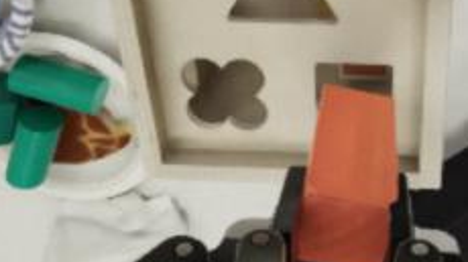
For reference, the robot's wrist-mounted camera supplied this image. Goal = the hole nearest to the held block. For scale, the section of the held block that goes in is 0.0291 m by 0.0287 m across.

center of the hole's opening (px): (354, 97)
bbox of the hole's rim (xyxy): [314, 62, 393, 129]
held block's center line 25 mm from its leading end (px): (349, 160)
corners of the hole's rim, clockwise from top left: (314, 62), (393, 64), (391, 129), (317, 127)
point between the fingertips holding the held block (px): (347, 195)
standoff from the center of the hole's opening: 26.7 mm
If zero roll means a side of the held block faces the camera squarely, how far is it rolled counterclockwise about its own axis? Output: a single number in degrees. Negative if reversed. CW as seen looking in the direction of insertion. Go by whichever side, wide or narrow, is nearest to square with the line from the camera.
-8
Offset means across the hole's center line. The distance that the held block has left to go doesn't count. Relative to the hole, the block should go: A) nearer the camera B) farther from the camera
B
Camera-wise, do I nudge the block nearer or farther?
farther
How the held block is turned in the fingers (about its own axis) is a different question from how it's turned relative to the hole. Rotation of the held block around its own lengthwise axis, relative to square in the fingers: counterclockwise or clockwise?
clockwise
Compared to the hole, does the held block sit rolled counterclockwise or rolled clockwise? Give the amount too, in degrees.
12° clockwise
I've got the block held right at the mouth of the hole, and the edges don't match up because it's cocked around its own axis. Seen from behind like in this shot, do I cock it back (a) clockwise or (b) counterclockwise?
b
